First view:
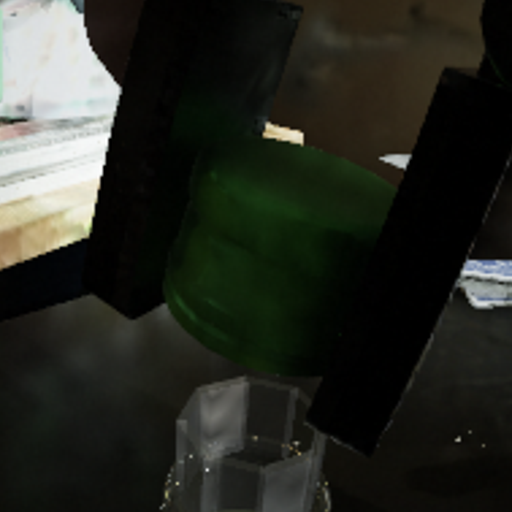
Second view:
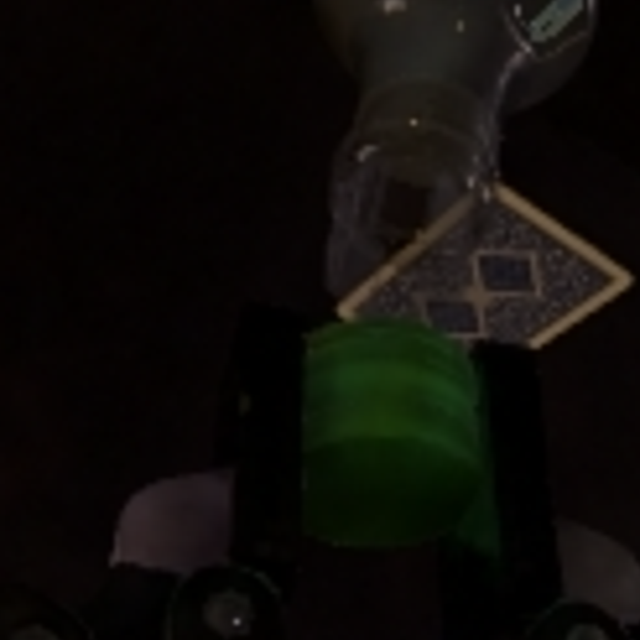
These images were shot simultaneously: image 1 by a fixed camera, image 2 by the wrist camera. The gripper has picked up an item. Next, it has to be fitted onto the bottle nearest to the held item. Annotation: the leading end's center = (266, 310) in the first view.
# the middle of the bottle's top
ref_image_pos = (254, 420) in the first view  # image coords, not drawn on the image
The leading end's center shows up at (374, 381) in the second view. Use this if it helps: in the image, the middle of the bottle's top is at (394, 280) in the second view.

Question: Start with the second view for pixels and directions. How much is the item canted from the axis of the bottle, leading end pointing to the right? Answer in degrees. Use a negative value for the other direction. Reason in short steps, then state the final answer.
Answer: Leading end at (374, 381)
10 mm back along its center line: (377, 446)
If it were straight, that would be at (360, 445)
The difference has a component of 16.5 px to the right
At about 8.26 px/mm, that's 16.5 / 8.26 = 2.0 mm
Its tail end leans asin(2.0 / 10) = 12° that way, so its leading end points to the left
Final answer: -12
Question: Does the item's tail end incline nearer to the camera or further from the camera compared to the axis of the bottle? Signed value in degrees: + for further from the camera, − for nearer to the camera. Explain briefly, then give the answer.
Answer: Leading end at (374, 381)
10 mm back along its center line: (377, 446)
If it were straight, that would be at (360, 445)
The difference has a component of 1.8 px nearer to the camera
At about 4.61 px/mm, that's 1.8 / 4.61 = 0.4 mm
Its tail end leans asin(0.4 / 10) = 2° that way, so its leading end points further from the camera
Final answer: -2
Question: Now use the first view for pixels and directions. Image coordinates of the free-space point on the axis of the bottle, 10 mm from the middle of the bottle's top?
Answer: (260, 360)
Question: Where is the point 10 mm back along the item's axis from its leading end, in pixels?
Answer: (292, 237)
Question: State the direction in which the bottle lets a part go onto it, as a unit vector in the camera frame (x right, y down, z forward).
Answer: [-0.12, 0.96, 0.24]
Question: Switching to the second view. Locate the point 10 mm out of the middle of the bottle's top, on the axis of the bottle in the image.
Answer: (382, 336)
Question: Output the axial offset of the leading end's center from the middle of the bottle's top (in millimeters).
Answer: 17.4 mm
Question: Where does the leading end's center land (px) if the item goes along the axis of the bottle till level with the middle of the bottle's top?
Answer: (396, 281)
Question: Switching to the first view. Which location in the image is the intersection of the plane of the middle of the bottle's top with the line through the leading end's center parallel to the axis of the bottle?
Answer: (255, 421)
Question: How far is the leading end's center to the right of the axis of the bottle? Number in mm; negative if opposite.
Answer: 0.2
